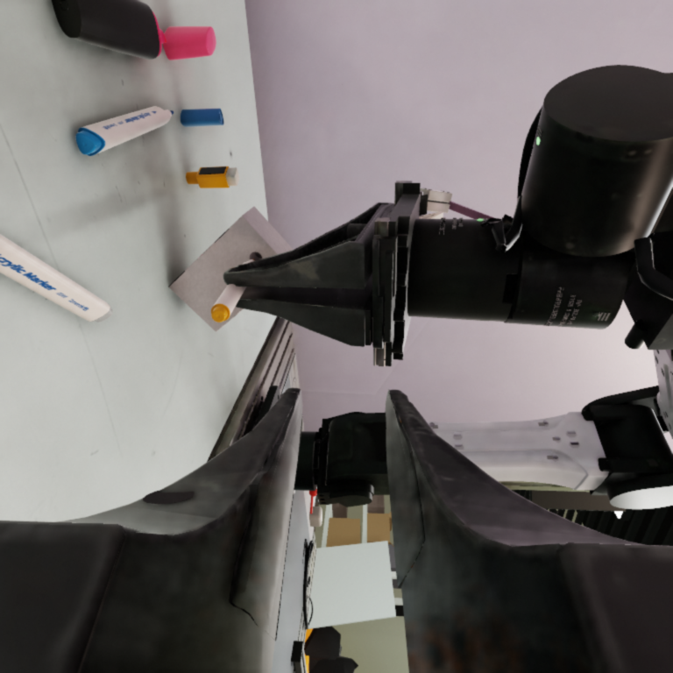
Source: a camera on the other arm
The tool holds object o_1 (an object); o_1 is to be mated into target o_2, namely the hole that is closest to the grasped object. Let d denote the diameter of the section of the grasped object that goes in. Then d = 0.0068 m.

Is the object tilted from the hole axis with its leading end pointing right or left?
left
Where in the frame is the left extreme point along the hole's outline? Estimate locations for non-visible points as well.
(249, 258)
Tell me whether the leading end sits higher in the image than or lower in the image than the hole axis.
higher
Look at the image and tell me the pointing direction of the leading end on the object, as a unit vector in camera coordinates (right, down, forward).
[0.02, -0.46, 0.89]
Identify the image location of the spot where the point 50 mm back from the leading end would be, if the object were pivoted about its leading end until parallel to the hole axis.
(231, 287)
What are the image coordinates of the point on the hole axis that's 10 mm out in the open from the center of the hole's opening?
(252, 262)
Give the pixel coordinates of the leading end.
(253, 260)
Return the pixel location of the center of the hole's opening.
(255, 258)
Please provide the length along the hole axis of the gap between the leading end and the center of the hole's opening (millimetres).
10 mm
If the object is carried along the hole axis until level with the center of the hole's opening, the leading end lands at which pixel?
(257, 255)
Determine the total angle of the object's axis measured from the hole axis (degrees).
3 degrees
